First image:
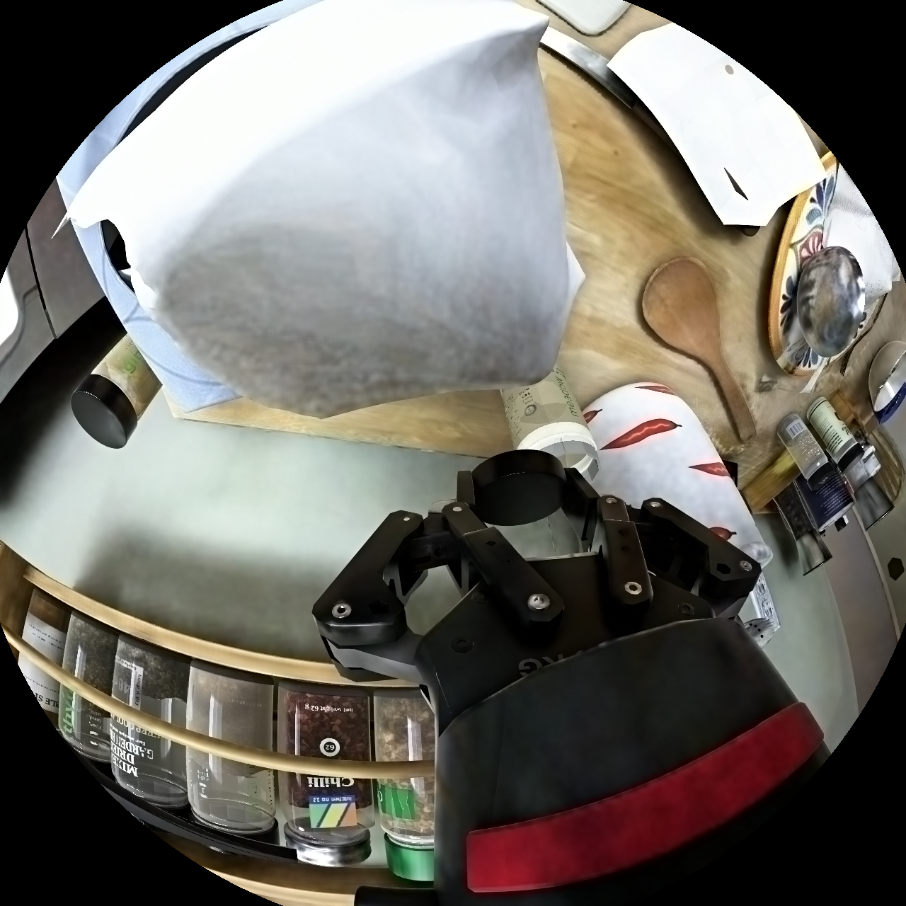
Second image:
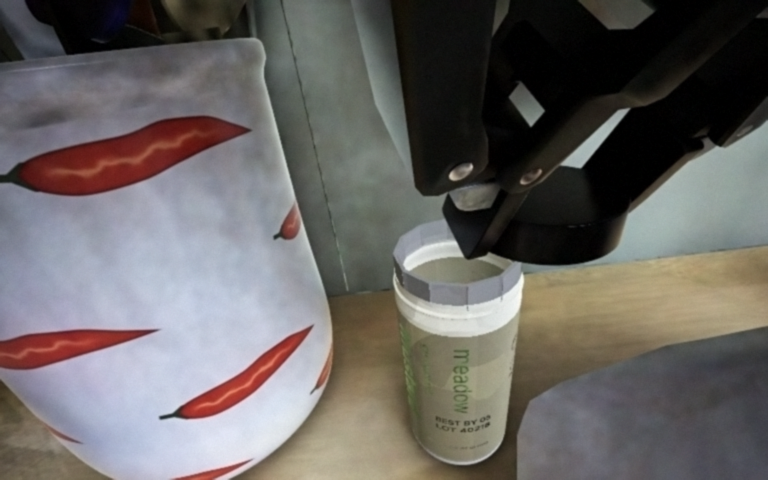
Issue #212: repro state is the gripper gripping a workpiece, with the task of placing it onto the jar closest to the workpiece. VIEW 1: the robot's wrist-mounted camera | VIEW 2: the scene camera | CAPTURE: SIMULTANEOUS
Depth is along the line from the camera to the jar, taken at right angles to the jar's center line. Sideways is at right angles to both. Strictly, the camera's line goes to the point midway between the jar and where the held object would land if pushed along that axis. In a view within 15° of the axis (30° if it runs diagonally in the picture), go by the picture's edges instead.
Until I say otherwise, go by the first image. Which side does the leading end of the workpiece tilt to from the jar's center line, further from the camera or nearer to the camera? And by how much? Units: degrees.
Further, 1°
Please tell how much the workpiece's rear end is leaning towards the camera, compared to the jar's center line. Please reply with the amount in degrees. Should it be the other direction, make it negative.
1
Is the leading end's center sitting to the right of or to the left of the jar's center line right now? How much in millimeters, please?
Left, 25 mm
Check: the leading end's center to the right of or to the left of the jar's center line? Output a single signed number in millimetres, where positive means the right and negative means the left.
-25
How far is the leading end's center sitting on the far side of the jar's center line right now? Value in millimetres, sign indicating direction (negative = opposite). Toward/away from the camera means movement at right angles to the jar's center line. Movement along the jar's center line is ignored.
-15
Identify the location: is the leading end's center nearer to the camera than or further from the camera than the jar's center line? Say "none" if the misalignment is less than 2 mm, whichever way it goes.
Nearer
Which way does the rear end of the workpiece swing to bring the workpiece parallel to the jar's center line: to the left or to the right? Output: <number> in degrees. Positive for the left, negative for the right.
-1
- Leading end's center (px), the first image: (516, 481)
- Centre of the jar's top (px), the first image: (563, 477)
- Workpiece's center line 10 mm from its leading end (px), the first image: (519, 497)
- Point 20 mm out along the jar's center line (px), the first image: (572, 508)
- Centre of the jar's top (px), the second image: (455, 247)
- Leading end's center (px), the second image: (536, 224)
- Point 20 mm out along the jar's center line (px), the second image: (454, 195)
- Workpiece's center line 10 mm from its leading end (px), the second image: (540, 198)
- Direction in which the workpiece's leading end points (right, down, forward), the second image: [0.10, 0.85, 0.52]
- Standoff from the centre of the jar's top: 4 mm
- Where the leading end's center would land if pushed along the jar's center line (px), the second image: (535, 234)
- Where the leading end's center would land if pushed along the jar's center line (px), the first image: (514, 474)
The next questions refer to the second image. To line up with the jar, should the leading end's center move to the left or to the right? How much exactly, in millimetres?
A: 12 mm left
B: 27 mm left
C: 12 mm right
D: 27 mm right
B
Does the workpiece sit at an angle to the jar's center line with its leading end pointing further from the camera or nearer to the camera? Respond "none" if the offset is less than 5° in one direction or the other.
none
